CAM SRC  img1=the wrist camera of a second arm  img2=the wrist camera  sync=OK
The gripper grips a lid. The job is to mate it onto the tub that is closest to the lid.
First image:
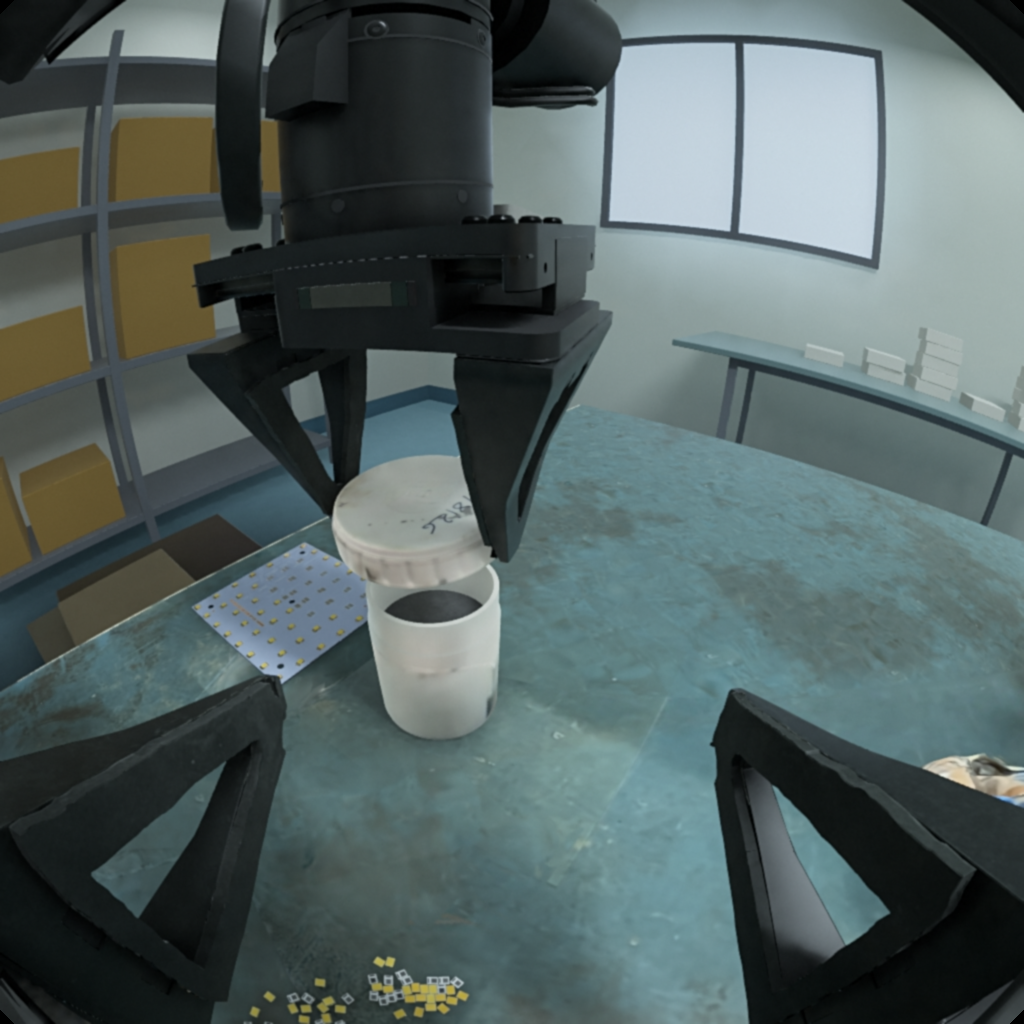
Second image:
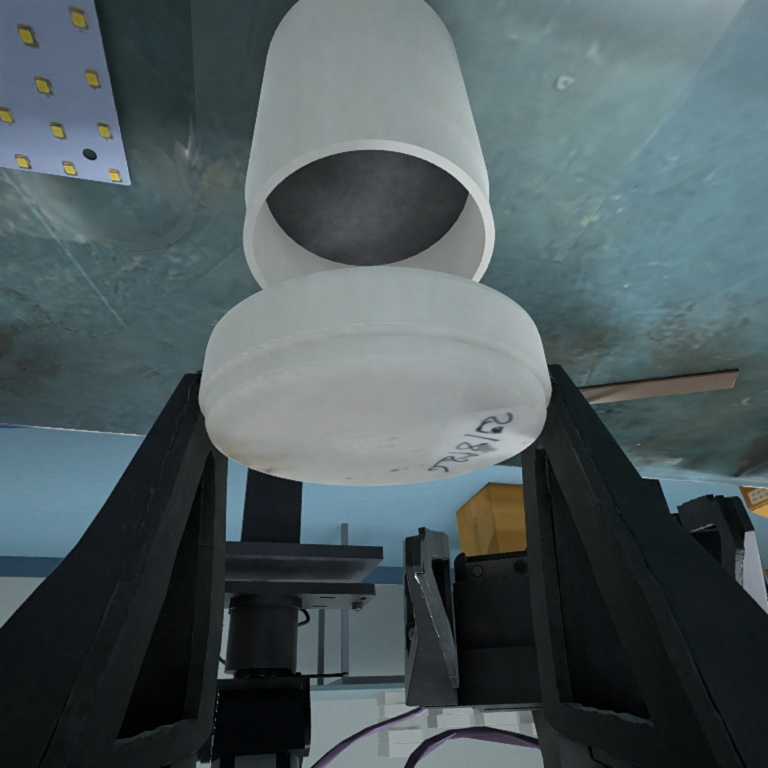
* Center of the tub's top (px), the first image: (432, 583)
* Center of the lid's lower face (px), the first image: (423, 531)
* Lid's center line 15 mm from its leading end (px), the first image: (418, 495)
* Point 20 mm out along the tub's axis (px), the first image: (429, 539)
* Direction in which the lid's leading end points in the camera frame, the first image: [0.01, 0.83, 0.56]
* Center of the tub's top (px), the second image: (370, 254)
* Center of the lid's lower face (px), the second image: (375, 366)
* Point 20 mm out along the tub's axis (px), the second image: (373, 327)
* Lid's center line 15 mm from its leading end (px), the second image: (377, 439)
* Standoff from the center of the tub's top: 26.2 mm
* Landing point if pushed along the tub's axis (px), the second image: (371, 270)
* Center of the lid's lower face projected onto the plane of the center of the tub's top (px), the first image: (427, 589)

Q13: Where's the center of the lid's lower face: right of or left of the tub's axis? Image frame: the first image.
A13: Left

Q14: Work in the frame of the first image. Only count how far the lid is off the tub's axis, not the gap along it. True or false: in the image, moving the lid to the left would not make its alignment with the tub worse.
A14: False

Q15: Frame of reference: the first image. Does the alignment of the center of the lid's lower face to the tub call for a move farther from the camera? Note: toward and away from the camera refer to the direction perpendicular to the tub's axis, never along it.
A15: Yes

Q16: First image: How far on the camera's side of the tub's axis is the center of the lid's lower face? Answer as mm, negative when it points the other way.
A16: 4.0

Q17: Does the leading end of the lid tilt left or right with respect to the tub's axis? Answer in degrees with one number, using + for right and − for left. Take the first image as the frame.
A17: 4

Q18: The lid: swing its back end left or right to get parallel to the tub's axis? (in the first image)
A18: Right

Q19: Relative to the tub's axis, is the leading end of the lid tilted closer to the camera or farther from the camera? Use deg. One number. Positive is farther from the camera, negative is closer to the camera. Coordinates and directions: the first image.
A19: 6

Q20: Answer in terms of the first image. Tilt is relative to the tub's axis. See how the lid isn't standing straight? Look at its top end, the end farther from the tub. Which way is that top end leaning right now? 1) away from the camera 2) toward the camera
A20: 2

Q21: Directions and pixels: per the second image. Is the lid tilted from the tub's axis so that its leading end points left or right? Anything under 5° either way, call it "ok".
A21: ok

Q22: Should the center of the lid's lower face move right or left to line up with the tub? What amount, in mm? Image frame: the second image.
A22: Left, 0.1 mm
